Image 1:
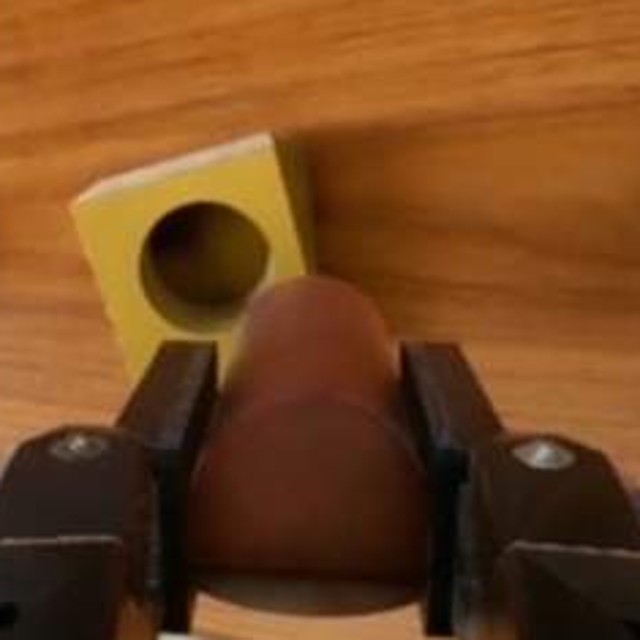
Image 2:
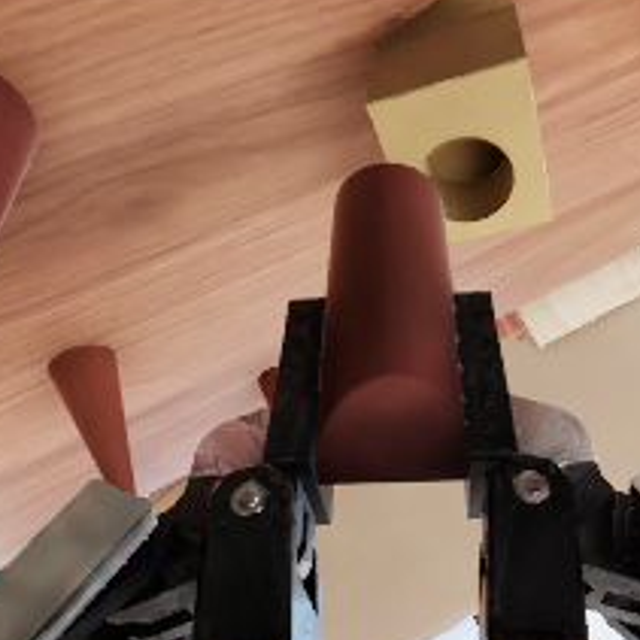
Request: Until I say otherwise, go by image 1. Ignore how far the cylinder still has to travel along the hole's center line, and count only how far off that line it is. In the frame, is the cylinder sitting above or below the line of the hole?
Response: Below
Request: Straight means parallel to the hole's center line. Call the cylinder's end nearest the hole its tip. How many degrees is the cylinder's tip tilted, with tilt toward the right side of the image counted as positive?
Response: 5°
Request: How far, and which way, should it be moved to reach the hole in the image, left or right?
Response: 19.7 mm left
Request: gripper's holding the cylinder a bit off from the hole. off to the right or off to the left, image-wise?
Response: to the right
